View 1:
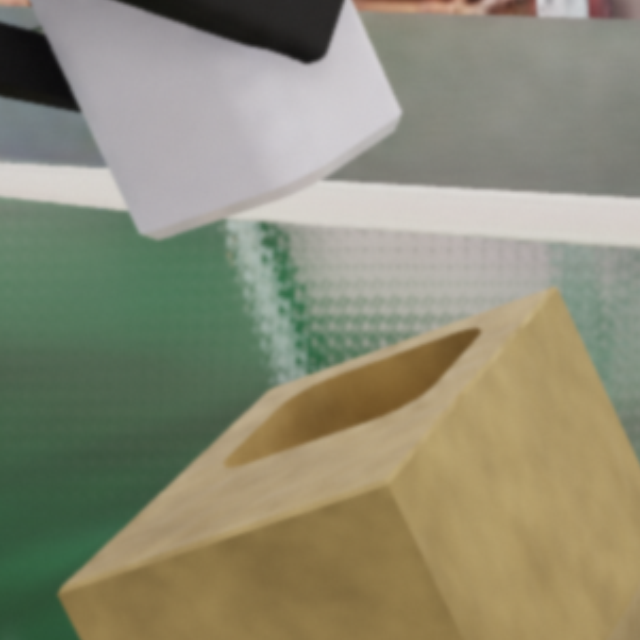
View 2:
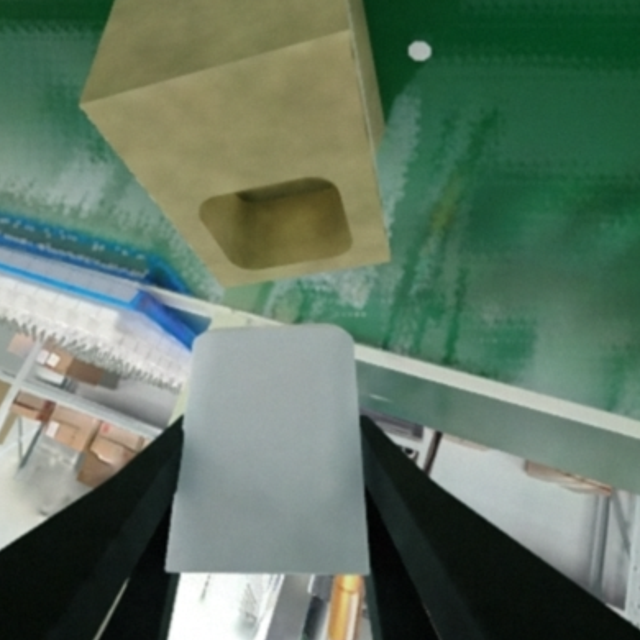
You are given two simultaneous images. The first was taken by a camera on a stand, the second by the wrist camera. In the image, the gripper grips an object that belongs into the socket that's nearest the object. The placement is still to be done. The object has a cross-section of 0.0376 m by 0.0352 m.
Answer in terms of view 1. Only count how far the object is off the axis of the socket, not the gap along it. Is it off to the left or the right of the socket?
right
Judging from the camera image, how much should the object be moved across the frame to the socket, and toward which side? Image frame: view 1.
4 mm toward the left
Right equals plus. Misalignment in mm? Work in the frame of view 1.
4 mm
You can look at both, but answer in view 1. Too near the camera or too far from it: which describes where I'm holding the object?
Too far from it.
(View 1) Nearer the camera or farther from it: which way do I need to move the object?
Nearer the camera.
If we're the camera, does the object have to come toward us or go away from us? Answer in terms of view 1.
toward us
